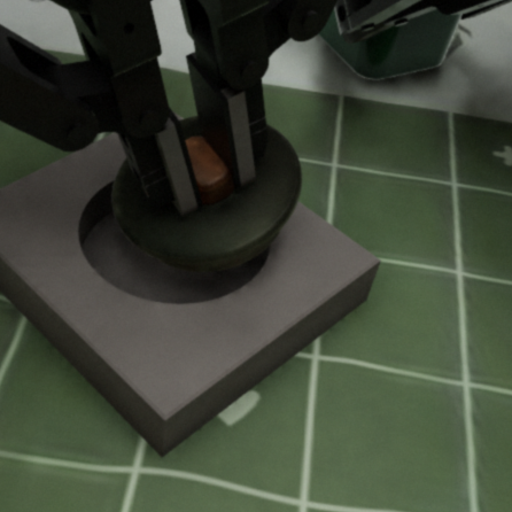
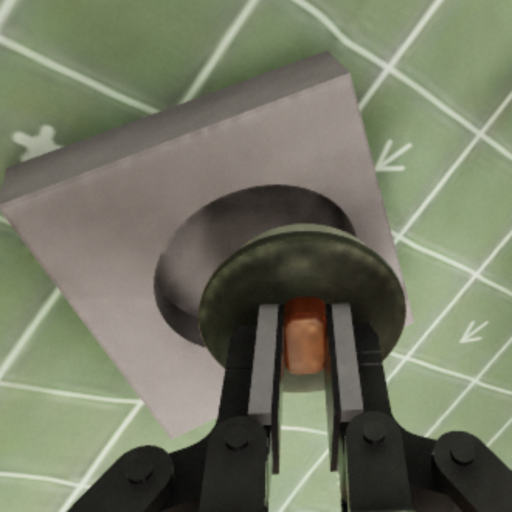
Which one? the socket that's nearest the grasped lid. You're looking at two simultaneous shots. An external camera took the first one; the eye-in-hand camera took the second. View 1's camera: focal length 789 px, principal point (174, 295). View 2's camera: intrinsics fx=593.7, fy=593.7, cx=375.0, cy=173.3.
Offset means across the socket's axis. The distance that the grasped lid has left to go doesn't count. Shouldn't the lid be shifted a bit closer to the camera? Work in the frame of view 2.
Yes

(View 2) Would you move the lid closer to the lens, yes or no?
Yes

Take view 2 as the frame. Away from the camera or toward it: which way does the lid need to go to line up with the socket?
toward

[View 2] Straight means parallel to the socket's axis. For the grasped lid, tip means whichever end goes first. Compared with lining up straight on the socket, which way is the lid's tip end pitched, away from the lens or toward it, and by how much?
Away from the lens, 5°

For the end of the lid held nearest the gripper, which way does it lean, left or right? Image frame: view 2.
left

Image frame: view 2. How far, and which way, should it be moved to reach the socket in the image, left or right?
9.8 mm left
